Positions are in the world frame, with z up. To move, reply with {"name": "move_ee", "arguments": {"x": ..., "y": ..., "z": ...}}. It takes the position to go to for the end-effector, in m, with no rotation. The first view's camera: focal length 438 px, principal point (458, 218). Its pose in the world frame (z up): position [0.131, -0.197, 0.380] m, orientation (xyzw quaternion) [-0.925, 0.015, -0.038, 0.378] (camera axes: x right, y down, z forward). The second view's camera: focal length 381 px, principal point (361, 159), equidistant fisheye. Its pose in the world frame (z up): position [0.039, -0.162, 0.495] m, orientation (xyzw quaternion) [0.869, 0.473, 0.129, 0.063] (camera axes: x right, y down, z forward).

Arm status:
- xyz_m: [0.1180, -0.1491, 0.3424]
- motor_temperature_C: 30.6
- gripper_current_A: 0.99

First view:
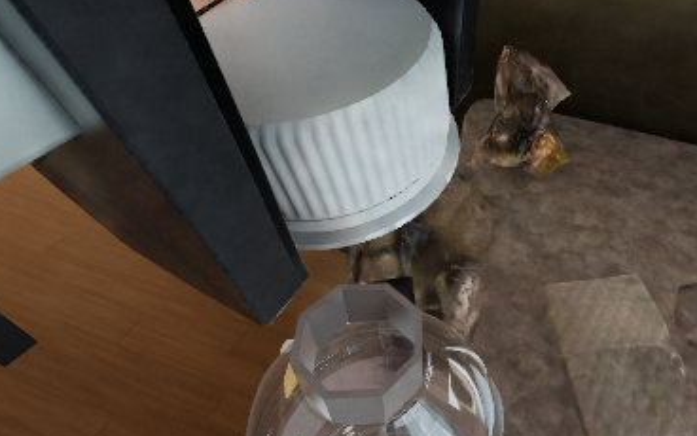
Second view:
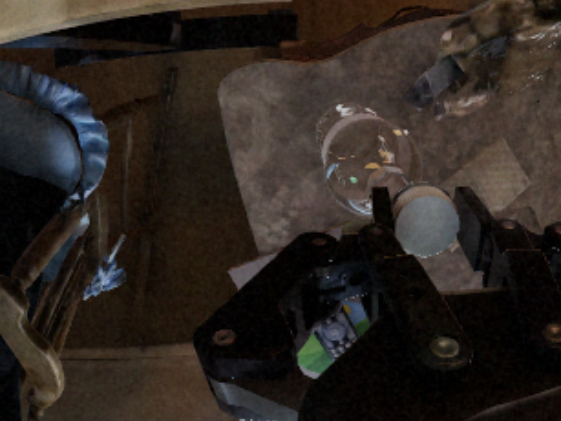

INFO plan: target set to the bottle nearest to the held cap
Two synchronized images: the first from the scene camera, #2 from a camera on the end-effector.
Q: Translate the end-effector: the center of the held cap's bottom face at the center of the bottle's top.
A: {"name": "move_ee", "arguments": {"x": 0.1170, "y": -0.1539, "z": 0.3050}}
